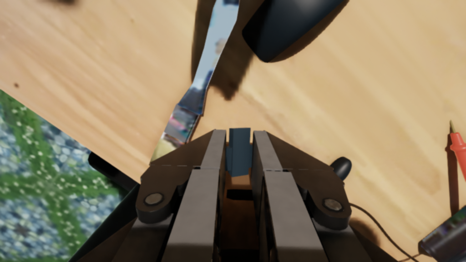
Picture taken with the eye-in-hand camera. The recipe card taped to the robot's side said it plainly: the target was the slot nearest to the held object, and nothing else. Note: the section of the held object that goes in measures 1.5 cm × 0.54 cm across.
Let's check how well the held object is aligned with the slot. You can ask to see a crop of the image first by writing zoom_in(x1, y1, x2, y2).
zoom_in(180, 80, 320, 220)
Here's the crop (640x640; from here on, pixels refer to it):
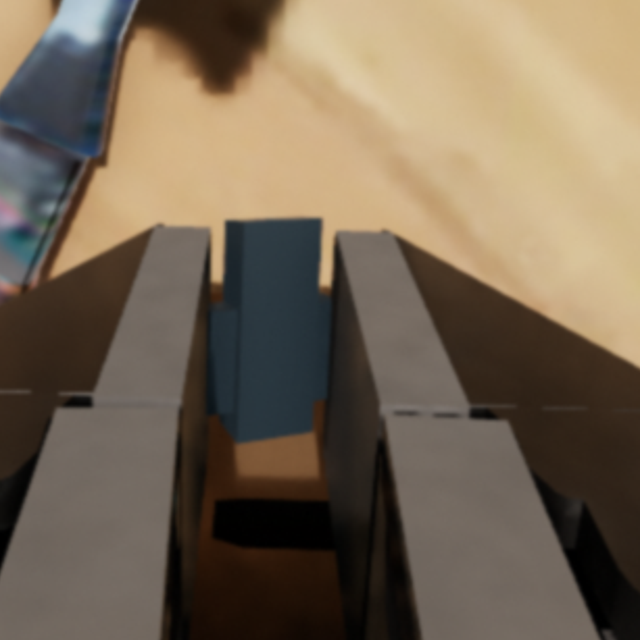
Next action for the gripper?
Swing the held object's back end 7° closer to the camera, pivoting on its leading end. Turn it 25° clockwise, as seen from its back end. Move the held object 4 mm right and 2 mm farther from the camera. Then slide it straight in.
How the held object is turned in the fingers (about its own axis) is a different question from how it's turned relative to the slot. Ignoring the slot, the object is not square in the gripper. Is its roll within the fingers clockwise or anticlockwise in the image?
Anticlockwise
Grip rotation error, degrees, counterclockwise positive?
+24°
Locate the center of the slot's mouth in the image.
(293, 523)
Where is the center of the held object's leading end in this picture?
(265, 429)
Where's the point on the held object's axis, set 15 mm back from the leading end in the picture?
(269, 298)
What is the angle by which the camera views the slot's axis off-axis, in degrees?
54
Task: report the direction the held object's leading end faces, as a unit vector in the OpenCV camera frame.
[-0.02, 0.98, 0.18]
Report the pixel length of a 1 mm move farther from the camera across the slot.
5.3
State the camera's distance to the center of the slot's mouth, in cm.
10.7 cm
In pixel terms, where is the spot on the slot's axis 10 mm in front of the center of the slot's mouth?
(296, 449)
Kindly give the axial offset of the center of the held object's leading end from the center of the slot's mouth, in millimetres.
14
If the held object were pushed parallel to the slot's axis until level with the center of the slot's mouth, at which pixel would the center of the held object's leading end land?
(262, 532)
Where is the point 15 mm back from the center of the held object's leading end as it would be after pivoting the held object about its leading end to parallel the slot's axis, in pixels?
(268, 304)
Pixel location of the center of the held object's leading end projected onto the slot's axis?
(297, 421)
